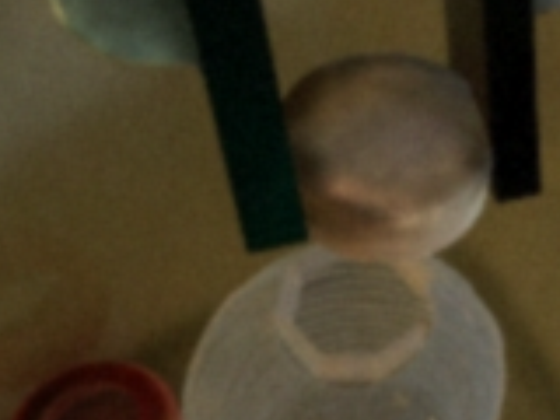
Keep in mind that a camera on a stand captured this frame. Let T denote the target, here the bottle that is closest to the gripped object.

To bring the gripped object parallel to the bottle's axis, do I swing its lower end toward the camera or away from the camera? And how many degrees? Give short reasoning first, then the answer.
Lower end at (387, 181)
10 mm back along its center line: (387, 143)
If it were straight, that would be at (389, 150)
The difference has a component of 6.4 px away from the camera
At about 6.39 px/mm, that's 6.4 / 6.39 = 1.0 mm
Its rear end leans asin(1.0 / 10) = 6° that way, so its lower end points toward the camera
Final answer: Away, 6°
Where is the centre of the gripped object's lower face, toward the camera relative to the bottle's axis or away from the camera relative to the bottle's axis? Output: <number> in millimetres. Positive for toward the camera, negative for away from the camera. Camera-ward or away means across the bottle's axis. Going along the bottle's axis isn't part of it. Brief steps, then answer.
Lower end at (387, 181), bottle at (357, 296)
Gap along the axis ≈ 16.6 mm
Pushed straight on, it lands at (385, 225)
Its miss has a component of 70.4 px away from the camera
Scale that way ≈ 5.88 px/mm
Offset = 70.4 / 5.88 = 12.0 mm
Final answer: -12.0
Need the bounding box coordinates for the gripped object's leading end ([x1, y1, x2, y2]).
[280, 104, 486, 266]
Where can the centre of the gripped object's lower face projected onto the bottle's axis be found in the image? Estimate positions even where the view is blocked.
(356, 258)
